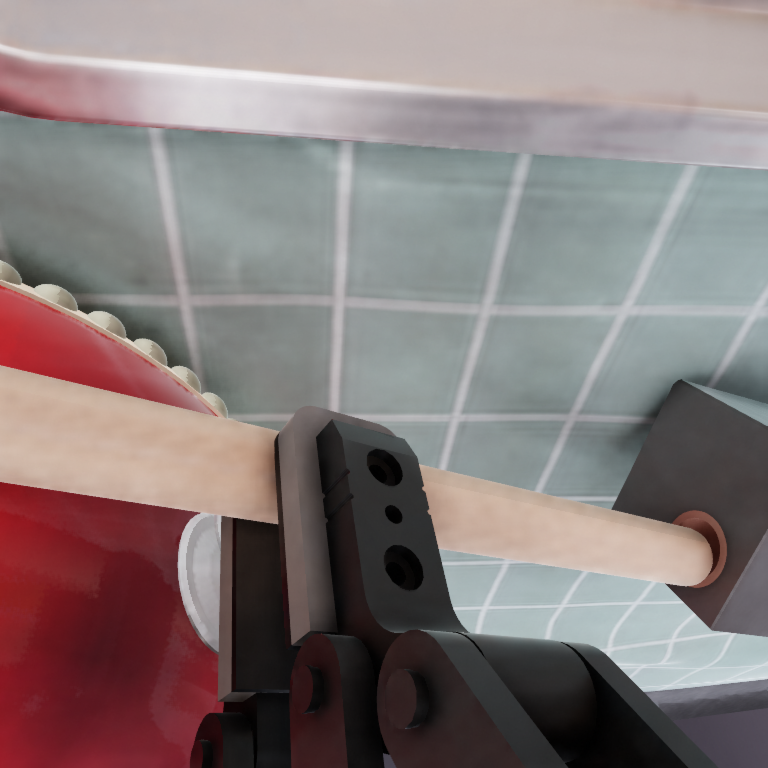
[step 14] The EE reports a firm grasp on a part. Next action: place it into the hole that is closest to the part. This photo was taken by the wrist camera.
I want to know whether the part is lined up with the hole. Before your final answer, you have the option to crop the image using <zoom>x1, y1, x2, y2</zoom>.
<zoom>468, 440, 768, 740</zoom>
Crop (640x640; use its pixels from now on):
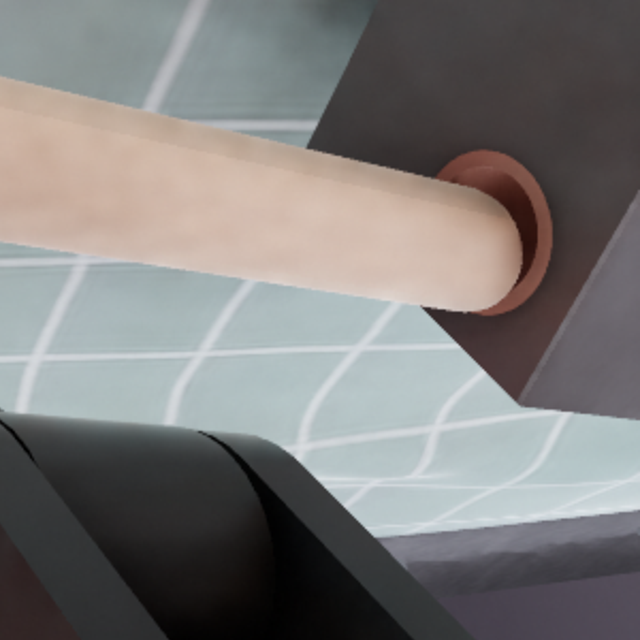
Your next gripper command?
Swing the part's tail end 11.7° further from the camera, pivoting on its leading end. Shift the part 3 mm toward the top of the picture and 1 mm further from the camera. Then push it straight in.
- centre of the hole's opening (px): (482, 231)
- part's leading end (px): (474, 250)
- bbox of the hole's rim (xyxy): [431, 166, 537, 298]
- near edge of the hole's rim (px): (537, 240)
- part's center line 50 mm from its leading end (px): (214, 199)
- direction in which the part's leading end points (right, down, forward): [0.82, 0.25, 0.52]
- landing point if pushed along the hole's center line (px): (485, 252)
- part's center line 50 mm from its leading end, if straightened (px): (151, 197)
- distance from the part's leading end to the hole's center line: 3 mm
